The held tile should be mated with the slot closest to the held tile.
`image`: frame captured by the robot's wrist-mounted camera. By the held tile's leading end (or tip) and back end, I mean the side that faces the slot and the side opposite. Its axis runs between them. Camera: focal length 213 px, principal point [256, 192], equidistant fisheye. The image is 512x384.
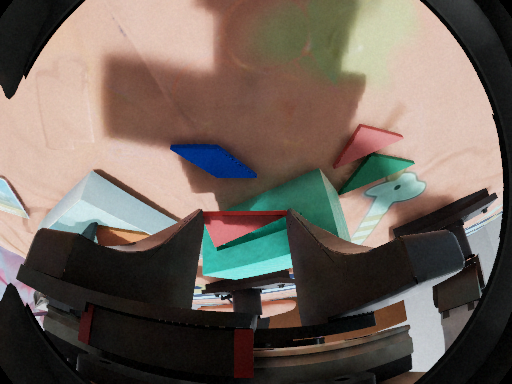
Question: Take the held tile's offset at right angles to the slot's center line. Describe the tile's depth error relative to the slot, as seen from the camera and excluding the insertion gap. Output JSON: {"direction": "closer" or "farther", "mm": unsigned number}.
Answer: {"direction": "farther", "mm": 3}
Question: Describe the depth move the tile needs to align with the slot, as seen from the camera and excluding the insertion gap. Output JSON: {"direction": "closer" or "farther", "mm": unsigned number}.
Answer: {"direction": "closer", "mm": 3}
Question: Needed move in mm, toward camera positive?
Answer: 3 mm
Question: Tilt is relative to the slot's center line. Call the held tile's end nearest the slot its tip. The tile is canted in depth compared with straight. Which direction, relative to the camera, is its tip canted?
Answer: Toward the camera
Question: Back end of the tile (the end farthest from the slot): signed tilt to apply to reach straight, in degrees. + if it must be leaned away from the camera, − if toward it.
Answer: -10°
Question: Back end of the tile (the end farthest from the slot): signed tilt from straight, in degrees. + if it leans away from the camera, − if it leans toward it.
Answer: 10°
